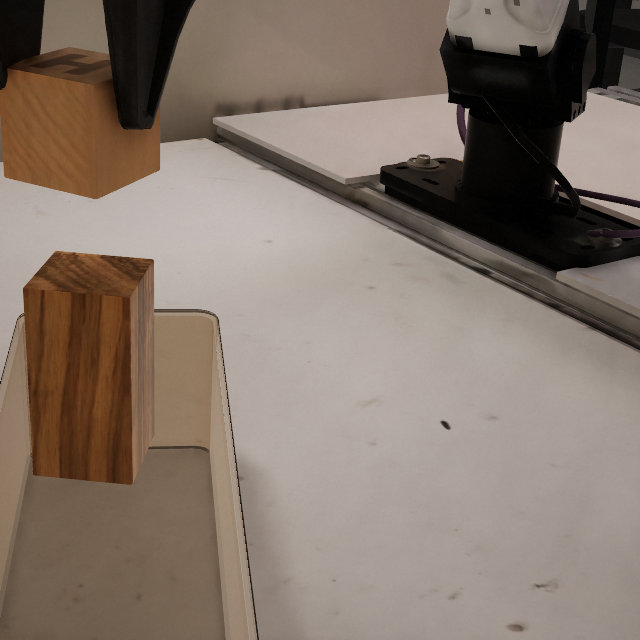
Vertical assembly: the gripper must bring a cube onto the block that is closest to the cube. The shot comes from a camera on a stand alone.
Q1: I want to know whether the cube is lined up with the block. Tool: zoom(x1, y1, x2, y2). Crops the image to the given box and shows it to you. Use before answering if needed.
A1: zoom(0, 10, 330, 340)
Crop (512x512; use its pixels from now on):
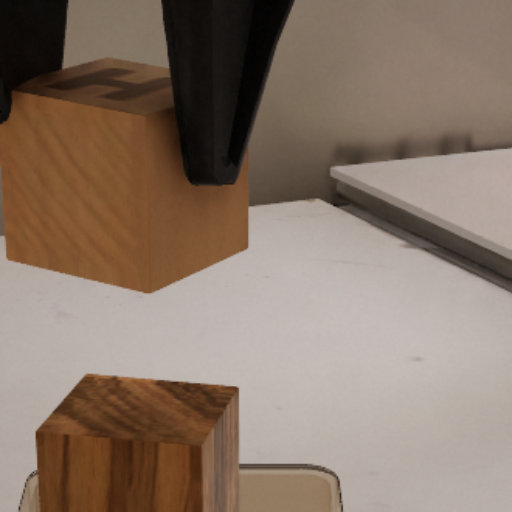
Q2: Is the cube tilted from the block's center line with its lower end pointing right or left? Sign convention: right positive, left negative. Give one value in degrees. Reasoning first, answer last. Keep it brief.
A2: Lower end at (130, 254)
20 mm back along its center line: (126, 140)
If it were straight, that would be at (127, 140)
The difference has a component of 0.2 px left
At about 6.1 px/mm, that's 0.2 / 6.1 = 0.0 mm
Its back end leans asin(0.0 / 20) = 0° that way
=> 0
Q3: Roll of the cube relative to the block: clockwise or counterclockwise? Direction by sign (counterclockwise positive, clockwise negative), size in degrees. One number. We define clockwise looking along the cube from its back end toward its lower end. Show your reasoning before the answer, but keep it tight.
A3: Across its lower end, its midline runs from (61, 238) to (201, 271)
Matched to the block, that would run from (46, 247) to (214, 262)
So it's rolled about 21° clockwise
=> -21
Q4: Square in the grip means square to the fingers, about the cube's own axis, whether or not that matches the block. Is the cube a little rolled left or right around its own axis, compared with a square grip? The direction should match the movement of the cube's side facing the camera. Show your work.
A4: Across its lower end, its midline runs from (61, 238) to (201, 271)
Square in the fingers, that would run from (50, 244) to (211, 266)
So it's rolled about 13° left
=> left
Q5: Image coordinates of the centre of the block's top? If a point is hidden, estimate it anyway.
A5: (140, 407)
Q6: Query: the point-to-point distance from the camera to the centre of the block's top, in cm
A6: 31.8 cm
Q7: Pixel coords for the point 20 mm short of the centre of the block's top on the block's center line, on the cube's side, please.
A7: (138, 300)
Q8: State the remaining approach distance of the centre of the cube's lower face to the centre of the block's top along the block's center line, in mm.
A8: 27.9 mm
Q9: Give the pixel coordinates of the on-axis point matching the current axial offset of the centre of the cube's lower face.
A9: (137, 256)
